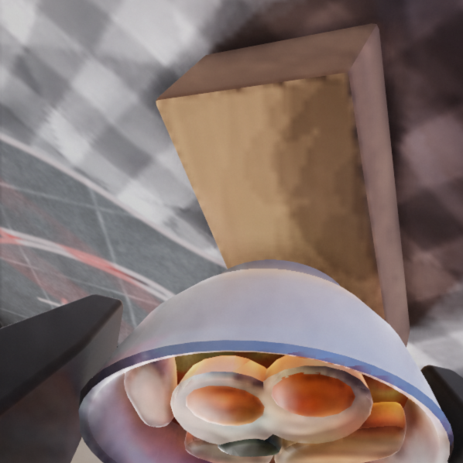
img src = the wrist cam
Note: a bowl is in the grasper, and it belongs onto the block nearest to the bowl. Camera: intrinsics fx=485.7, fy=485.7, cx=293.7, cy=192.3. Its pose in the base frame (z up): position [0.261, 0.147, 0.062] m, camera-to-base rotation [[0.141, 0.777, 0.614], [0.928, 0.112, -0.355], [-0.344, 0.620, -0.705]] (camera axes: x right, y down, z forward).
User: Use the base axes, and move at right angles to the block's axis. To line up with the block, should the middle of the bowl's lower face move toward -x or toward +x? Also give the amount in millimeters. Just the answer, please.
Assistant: -x, 0.2 mm
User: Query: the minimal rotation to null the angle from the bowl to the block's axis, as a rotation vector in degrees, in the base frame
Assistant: [17, -1, 0]
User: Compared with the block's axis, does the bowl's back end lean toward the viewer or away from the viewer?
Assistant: Toward
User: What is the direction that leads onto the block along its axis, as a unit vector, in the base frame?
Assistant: [0.00, 0.00, -1.00]
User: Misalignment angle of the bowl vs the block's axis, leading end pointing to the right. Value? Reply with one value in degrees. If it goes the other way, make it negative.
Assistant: -16
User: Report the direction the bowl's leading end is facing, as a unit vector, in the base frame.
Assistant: [-0.01, -0.29, -0.96]
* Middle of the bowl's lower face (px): (277, 309)
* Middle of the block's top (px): (296, 271)
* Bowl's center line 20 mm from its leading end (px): (262, 450)
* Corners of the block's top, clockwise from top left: (143, 85), (349, 74), (403, 402), (269, 372)
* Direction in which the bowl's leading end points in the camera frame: [0.06, -0.64, 0.77]
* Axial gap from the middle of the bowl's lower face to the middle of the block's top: 7.5 mm
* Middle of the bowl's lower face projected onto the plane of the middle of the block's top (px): (294, 272)
